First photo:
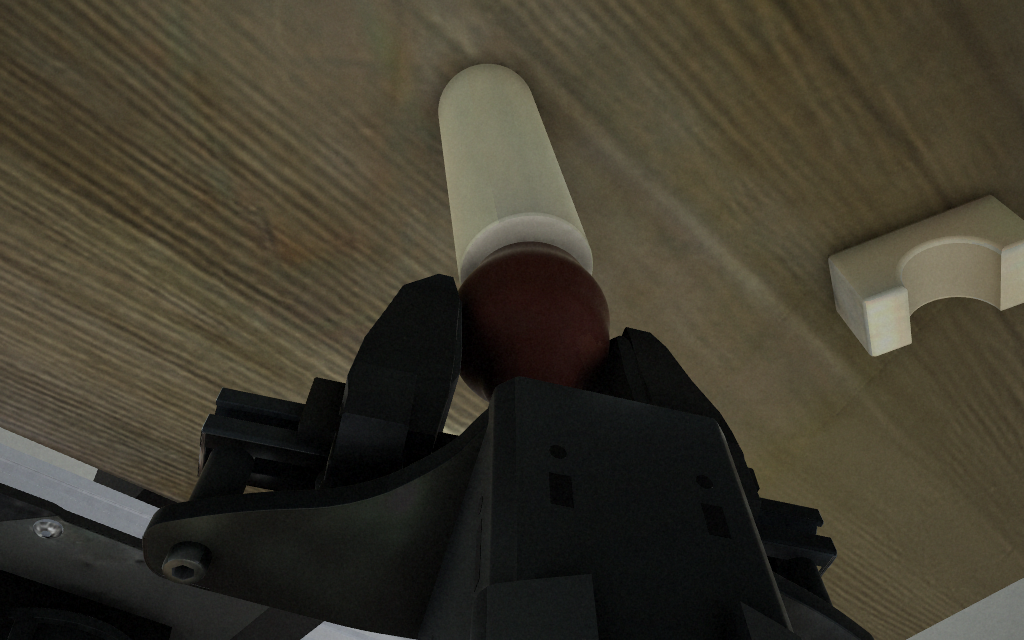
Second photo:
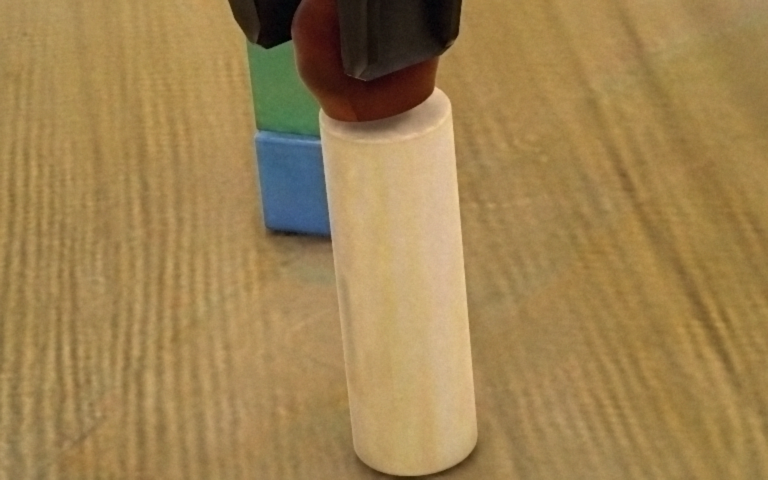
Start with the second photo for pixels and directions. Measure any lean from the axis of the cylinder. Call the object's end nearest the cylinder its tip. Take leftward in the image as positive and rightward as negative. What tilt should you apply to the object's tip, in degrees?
7.0°

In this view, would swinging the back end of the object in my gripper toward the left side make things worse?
Yes

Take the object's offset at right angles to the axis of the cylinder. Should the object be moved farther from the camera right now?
Yes

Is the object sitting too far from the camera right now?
No

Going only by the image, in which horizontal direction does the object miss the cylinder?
Leftward

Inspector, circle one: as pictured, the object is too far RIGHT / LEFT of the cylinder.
Left

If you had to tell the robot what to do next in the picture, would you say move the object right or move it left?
I'd say move it right.

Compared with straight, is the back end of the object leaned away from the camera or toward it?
Away from the camera

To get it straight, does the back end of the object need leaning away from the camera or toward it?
Toward the camera
